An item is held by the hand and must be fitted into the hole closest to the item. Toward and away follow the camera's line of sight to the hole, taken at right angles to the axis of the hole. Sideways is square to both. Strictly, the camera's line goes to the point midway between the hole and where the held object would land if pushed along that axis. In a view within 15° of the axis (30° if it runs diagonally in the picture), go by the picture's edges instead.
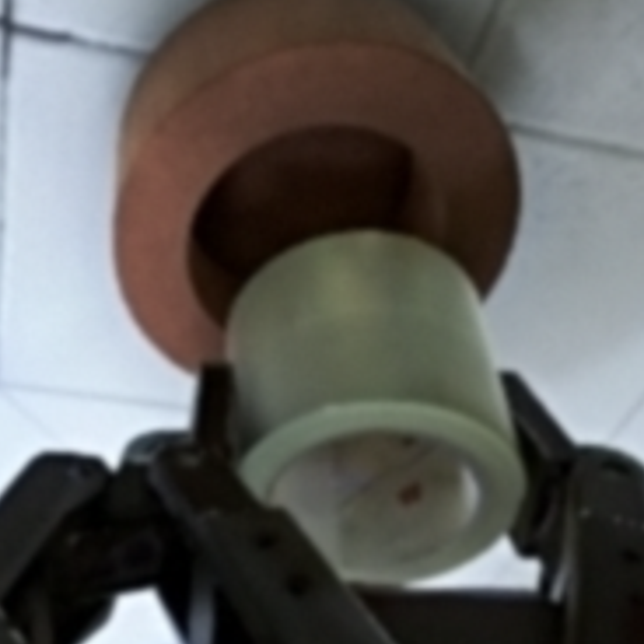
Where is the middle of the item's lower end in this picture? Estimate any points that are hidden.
x=350, y=338
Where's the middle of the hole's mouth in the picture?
x=315, y=252
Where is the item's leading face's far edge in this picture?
x=375, y=421
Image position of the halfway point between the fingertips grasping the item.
x=350, y=401
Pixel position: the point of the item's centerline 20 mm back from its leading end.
x=358, y=401
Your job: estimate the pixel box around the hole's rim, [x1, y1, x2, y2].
[186, 124, 445, 353]
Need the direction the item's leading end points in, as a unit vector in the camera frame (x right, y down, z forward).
[0.05, -0.73, 0.68]
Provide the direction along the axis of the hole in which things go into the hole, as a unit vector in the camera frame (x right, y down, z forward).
[-0.05, -0.70, 0.72]
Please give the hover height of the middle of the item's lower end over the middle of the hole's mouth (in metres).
0.010
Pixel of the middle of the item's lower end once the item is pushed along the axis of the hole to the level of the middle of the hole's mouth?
x=342, y=312
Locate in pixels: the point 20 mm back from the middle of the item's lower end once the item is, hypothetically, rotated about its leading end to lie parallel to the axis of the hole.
x=369, y=397
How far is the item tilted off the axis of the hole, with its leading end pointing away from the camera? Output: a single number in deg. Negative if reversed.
0
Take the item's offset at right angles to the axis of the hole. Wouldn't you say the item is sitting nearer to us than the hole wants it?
No
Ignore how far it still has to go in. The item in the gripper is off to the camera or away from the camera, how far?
Away from the camera, 18 mm.
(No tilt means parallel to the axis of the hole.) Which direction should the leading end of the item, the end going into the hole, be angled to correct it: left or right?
left
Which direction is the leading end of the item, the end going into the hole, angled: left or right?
right
